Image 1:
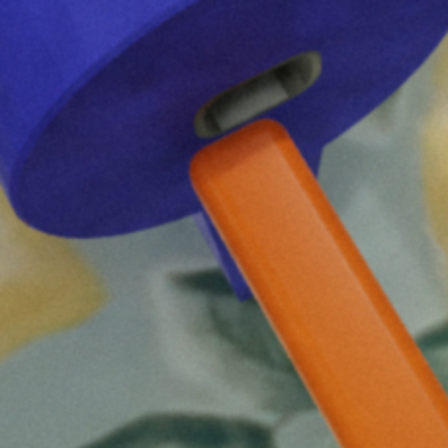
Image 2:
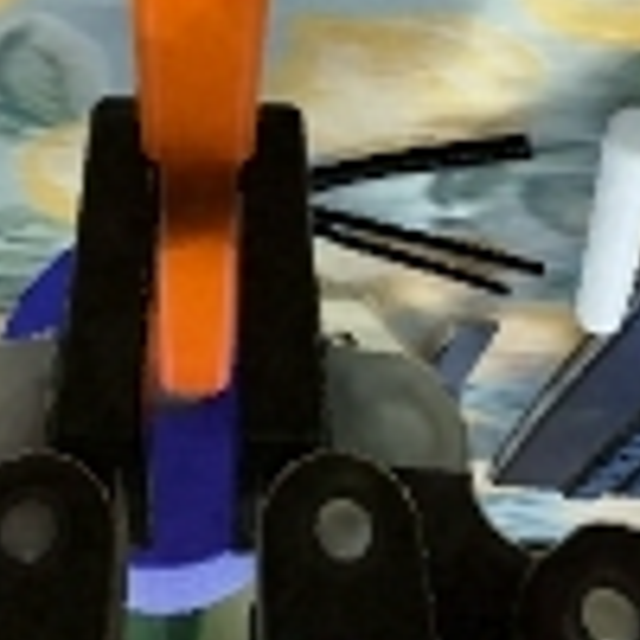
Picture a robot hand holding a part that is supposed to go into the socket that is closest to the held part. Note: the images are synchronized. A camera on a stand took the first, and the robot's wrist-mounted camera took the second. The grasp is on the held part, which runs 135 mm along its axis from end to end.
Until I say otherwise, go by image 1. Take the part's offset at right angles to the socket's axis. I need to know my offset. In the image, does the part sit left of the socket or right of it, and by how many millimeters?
Left of it, 5.1 mm
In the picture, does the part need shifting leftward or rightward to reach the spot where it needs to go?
It needs shifting rightward.
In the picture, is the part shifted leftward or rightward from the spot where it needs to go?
It's shifted leftward.
